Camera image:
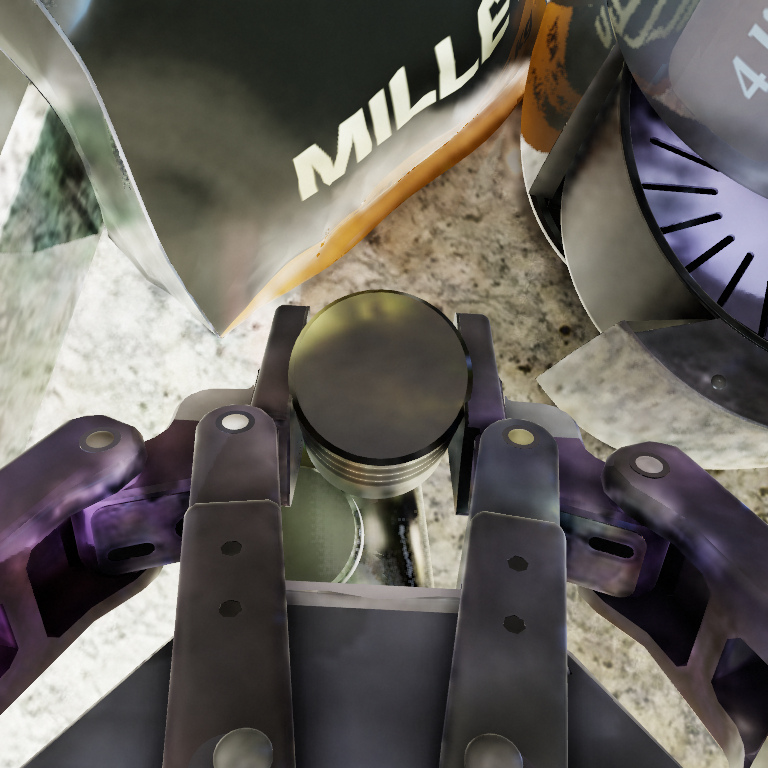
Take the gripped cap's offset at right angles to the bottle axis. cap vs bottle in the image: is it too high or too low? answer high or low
high
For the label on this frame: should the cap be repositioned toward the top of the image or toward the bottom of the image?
Bottom
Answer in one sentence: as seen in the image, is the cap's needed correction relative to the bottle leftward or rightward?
Its needed correction is leftward.
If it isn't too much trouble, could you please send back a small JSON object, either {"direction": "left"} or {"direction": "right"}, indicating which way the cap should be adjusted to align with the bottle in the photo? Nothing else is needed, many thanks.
{"direction": "left"}
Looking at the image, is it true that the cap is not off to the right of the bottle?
No
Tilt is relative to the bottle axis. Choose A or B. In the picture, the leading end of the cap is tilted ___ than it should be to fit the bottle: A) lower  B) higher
A
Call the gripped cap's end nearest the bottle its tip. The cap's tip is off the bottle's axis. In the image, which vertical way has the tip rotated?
Down
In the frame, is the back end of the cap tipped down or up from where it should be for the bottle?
up
